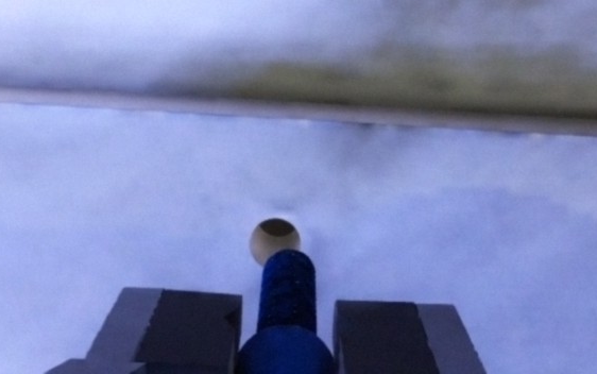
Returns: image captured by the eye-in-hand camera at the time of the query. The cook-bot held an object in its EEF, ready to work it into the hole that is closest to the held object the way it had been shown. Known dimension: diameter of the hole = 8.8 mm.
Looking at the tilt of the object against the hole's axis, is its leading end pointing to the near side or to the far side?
near side
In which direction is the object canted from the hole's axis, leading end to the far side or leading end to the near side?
near side
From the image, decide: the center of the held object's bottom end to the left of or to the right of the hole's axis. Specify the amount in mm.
right, 2.6 mm
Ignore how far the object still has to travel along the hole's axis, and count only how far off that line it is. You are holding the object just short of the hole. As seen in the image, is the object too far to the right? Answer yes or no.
Yes
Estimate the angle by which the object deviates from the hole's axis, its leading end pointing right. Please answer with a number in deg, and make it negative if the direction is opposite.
-1
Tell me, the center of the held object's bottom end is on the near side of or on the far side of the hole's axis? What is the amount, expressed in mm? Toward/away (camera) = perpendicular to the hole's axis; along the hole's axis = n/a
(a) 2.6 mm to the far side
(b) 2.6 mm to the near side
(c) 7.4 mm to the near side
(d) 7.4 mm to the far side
b
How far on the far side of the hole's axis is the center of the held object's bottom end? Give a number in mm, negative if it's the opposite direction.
-2.6
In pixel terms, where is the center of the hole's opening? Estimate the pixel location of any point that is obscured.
(275, 244)
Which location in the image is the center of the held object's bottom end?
(289, 271)
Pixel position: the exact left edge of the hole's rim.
(250, 241)
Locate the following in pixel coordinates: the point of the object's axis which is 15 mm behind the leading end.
(286, 341)
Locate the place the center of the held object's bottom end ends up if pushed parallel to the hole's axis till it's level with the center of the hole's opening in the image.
(291, 230)
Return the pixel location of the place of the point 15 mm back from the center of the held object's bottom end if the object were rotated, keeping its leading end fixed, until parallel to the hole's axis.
(286, 326)
